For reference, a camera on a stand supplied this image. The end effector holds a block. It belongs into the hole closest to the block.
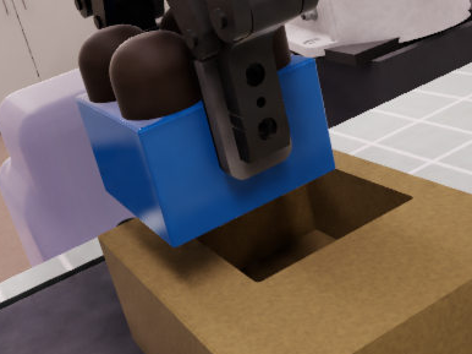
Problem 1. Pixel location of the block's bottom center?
[212, 180]
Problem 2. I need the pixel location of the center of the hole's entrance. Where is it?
[282, 209]
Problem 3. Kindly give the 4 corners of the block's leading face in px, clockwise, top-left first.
[104, 190], [240, 130], [338, 168], [174, 249]
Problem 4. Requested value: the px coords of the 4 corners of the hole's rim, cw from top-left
[168, 218], [299, 155], [415, 197], [257, 283]
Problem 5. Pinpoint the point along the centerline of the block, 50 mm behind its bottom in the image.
[176, 44]
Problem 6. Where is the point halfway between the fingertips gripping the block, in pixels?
[204, 136]
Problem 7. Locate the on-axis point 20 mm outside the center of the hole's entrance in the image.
[270, 159]
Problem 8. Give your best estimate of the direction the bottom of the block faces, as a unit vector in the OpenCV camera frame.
[0.26, 0.91, 0.34]
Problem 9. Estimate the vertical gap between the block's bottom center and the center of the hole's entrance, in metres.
0.0181 m
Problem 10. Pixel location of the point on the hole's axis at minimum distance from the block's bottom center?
[271, 164]
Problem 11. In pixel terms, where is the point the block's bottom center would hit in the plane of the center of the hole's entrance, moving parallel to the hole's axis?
[224, 224]
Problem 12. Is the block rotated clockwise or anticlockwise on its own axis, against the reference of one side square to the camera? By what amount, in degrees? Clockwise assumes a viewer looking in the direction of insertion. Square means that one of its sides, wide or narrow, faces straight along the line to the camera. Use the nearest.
Anticlockwise, 23°
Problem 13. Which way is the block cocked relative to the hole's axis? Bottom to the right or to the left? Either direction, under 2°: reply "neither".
neither
